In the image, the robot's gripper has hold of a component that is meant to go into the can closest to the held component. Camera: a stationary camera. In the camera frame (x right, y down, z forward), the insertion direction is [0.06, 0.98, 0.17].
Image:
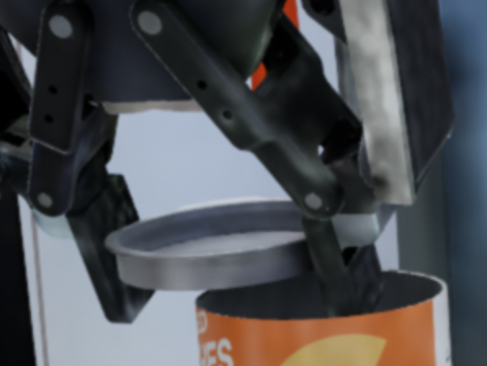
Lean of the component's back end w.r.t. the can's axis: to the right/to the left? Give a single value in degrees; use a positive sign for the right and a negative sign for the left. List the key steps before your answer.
Lower end at (232,260)
10 mm back along its center line: (227,224)
If it were straight, that would be at (229,223)
The difference has a component of 1.8 px to the left
At about 3.77 px/mm, that's 1.8 / 3.77 = 0.5 mm
Its back end leans asin(0.5 / 10) = 3° that way, so its lower end points to the right
Answer: -3
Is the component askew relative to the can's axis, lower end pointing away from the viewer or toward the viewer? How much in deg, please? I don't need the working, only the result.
away, 3°
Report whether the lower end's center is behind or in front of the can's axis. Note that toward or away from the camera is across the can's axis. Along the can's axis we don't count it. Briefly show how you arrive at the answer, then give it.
Lower end at (232,260), can at (321,293)
Gap along the axis ≈ 6.8 mm
Pushed straight in, it lands at (234,285)
Its miss has a component of 14.1 px away from the viewer
Scale that way ≈ 0.73 px/mm
Offset = 14.1 / 0.73 = 19.3 mm
Answer: behind
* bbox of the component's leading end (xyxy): [119, 233, 345, 290]
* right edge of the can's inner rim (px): (442,285)
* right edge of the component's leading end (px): (344,247)
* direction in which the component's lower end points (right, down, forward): [0.11, 0.97, 0.22]
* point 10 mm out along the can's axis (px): (318,255)
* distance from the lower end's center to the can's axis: 29.6 mm
